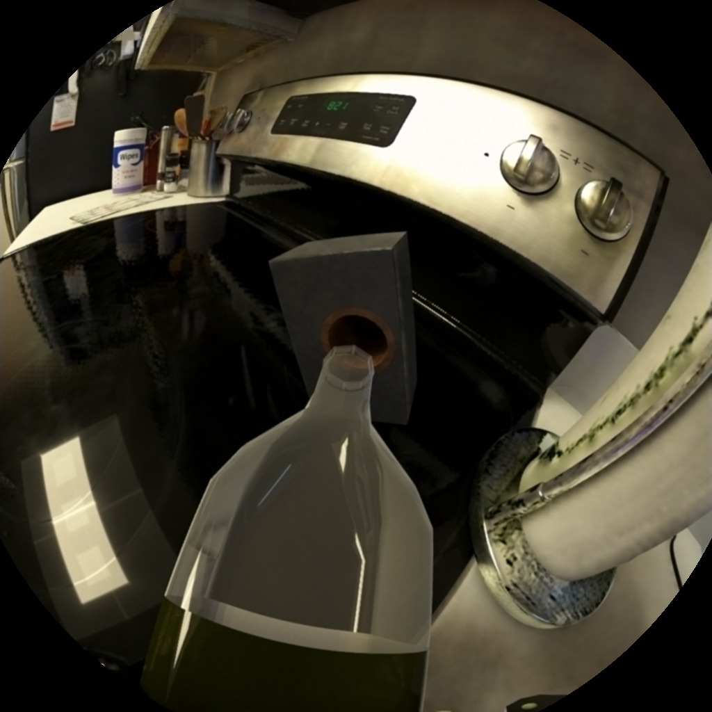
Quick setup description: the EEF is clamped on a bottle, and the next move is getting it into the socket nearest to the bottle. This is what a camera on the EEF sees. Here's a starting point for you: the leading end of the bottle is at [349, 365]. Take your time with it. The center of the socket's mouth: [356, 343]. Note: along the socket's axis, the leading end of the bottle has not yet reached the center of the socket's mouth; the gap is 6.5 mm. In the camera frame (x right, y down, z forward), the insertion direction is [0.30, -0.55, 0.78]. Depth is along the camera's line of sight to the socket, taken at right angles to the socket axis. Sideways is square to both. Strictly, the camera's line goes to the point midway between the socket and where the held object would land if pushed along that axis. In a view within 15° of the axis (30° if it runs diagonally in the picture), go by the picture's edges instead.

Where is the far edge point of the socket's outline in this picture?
[345, 363]
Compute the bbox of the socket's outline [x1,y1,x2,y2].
[327, 314, 387, 368]
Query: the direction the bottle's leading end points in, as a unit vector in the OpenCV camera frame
[0.12, -0.60, 0.79]
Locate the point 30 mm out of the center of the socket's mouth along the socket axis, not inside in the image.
[335, 381]
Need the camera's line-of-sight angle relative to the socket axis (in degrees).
36.4
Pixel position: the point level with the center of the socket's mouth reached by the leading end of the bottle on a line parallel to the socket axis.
[353, 358]
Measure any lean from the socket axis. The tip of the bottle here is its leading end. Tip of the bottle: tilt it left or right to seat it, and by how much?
Right by 10.4°
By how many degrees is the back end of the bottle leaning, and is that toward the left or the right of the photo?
10.4°, toward the right.
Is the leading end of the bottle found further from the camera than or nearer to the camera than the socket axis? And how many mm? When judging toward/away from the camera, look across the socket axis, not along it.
9.5 mm further
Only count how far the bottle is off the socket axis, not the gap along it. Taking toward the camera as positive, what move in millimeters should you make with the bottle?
9.5 mm
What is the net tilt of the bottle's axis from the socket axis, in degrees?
10.7
